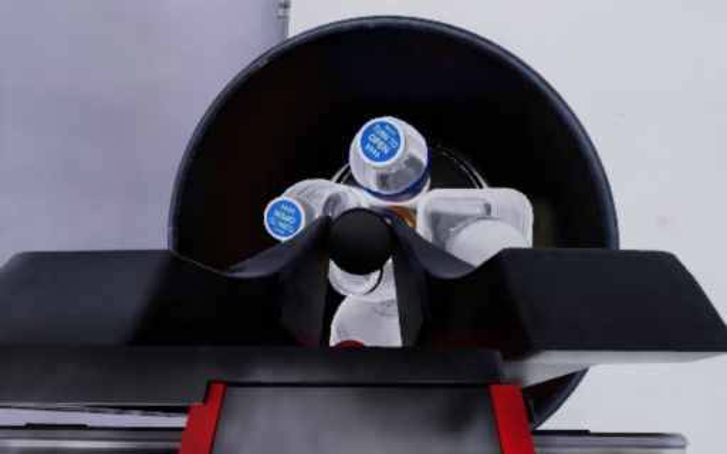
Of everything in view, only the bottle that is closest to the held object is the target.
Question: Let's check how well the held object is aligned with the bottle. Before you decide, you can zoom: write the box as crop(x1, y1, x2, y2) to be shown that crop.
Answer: crop(240, 140, 440, 340)
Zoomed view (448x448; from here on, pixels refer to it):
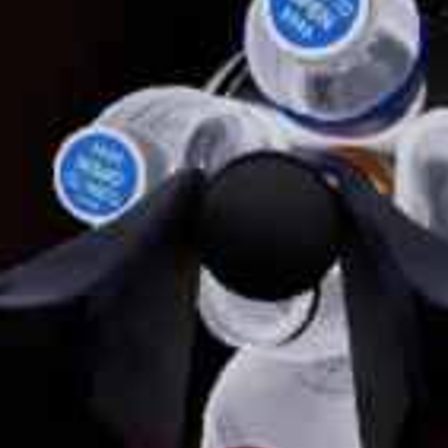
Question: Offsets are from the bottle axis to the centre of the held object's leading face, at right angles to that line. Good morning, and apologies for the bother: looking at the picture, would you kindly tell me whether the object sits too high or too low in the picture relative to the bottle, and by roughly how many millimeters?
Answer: Too high, by 19.8 mm
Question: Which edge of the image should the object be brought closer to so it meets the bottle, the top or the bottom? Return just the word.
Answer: bottom
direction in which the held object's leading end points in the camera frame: [0.02, -0.10, 0.99]
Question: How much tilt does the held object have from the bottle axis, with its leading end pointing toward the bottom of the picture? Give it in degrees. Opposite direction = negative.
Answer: -2
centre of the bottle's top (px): (246, 298)
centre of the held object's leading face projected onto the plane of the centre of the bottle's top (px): (283, 214)
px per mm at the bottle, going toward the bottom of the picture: 4.2
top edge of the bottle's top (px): (246, 245)
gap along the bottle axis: 13.9 mm
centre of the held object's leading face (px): (269, 220)
